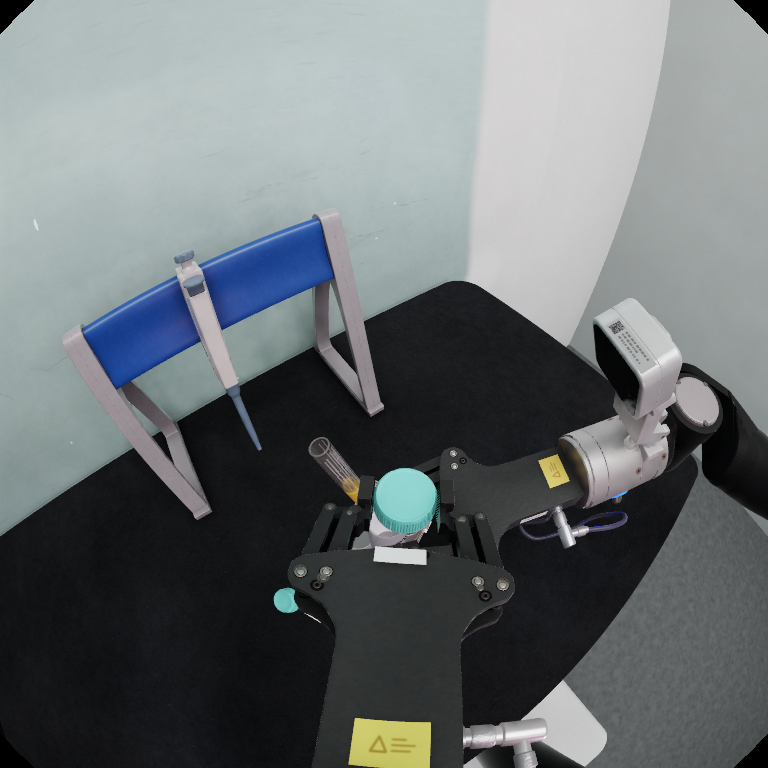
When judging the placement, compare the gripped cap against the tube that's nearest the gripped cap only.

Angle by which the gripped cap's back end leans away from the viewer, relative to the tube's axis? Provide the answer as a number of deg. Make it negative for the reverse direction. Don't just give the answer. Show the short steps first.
If it were straight, the gripped cap would be seen about 20° from end-on
It's seen about 22° from end-on
Its back end leans 22 - 20 = 2° away from the viewer, so its leading end points toward the viewer
Answer: 2

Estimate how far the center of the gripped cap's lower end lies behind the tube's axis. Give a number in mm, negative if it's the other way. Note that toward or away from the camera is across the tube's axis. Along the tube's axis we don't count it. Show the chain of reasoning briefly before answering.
Leading end at (404,504), tube at (387,517)
Gap along the axis ≈ 27.1 mm
Pushed straight on, it lands at (402,518)
Its miss has a component of 1.0 px toward the viewer
Scale that way ≈ 1.51 px/mm
Offset = 1.0 / 1.51 = 0.7 mm
Answer: -0.7

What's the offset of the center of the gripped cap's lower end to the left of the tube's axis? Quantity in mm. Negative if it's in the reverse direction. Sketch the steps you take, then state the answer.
Leading end at (404,504), tube at (387,517)
Gap along the axis ≈ 27.1 mm
Pushed straight on, it lands at (402,518)
Its miss has a component of 15.8 px to the right
Scale that way ≈ 1.62 px/mm
Offset = 15.8 / 1.62 = 9.8 mm
Answer: -9.8

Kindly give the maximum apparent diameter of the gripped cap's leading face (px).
62 px

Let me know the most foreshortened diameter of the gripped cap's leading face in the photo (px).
56 px

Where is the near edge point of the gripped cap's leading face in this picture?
(403,533)

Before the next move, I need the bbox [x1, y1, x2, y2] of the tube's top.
[364, 496, 409, 538]

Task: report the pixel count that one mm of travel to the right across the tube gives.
1.6

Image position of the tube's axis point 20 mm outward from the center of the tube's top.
(387,506)

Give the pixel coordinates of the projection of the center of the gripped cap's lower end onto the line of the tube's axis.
(387,502)

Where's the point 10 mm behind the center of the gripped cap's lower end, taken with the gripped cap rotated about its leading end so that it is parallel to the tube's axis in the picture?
(405,498)
